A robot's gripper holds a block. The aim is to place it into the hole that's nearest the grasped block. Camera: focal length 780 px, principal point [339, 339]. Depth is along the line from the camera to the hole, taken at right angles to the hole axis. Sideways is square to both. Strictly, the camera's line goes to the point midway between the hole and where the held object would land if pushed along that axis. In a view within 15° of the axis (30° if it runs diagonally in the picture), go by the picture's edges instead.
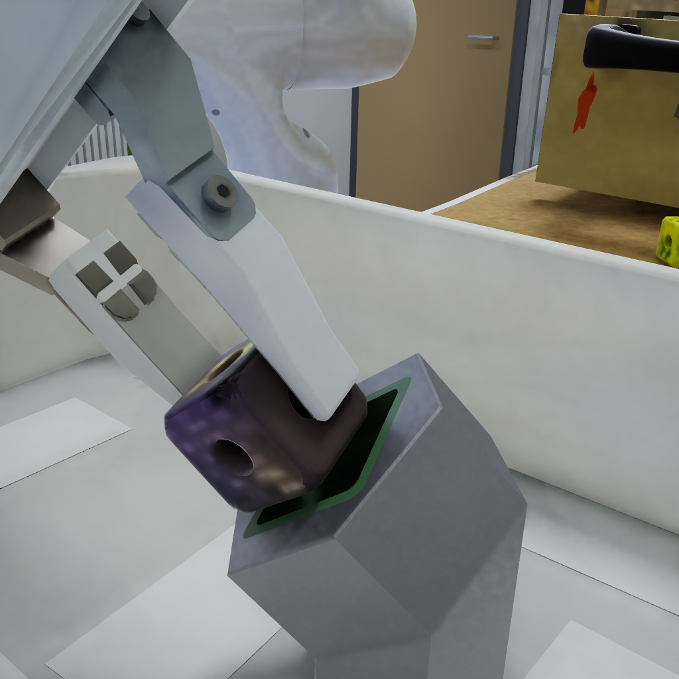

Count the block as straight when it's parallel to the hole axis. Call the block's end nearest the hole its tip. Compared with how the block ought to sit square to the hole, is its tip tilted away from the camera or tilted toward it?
Toward it
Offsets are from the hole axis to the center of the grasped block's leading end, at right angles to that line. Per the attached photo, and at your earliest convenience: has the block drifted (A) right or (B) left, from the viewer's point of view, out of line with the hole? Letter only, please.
B
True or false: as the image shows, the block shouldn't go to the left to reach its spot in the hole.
True
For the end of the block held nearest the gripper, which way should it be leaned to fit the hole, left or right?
left
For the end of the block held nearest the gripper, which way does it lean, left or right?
right
